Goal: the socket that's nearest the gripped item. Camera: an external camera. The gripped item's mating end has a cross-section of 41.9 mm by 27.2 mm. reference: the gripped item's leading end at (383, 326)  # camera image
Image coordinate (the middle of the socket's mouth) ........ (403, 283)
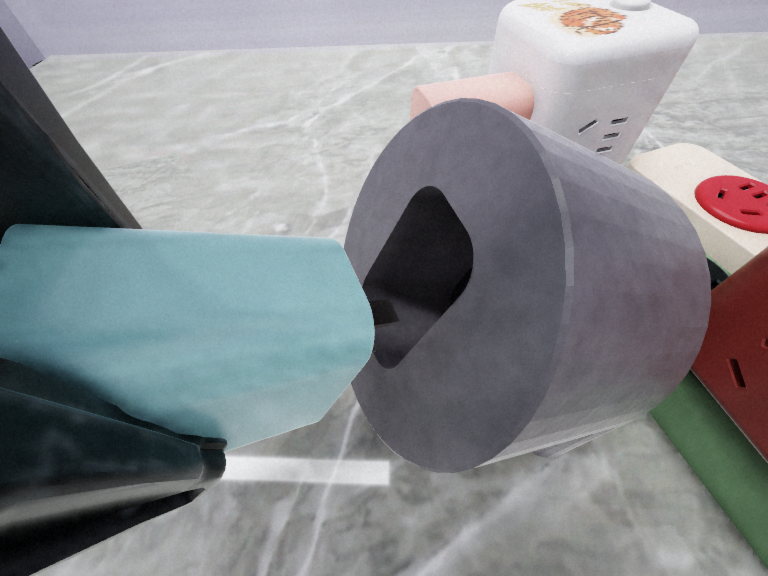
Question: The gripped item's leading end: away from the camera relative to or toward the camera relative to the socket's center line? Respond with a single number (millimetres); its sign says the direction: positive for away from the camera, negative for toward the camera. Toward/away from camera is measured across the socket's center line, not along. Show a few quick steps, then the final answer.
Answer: Leading end at (383, 326), socket at (403, 283)
Gap along the axis ≈ 3.3 mm
Pushed straight in, it lands at (395, 326)
Its miss has a component of 6.8 px away from the camera
Scale that way ≈ 2.24 px/mm
Offset = 6.8 / 2.24 = 3.0 mm
So: 3.0

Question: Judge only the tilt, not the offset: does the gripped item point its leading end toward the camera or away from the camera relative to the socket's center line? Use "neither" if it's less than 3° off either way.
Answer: Away

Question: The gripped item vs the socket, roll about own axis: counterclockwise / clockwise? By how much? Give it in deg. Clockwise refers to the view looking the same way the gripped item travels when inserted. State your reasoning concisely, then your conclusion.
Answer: Across its leading end, its midline runs from (378, 316) to (388, 338)
Matched to the socket, that would run from (378, 316) to (388, 337)
So it's rolled about 1° clockwise
So: Clockwise, 1°

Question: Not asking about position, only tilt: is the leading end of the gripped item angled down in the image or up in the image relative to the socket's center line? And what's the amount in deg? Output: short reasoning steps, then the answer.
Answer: Leading end at (383, 326)
50 mm back along its center line: (120, 367)
If it were straight, that would be at (123, 325)
The difference has a component of 38.5 px down in the image
At about 6.29 px/mm, that's 38.5 / 6.29 = 6.1 mm
Its tail end leans asin(6.1 / 50) = 7° that way, so its leading end points up in the image
So: Up, 7°
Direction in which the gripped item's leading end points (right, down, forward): [0.82, -0.06, 0.57]
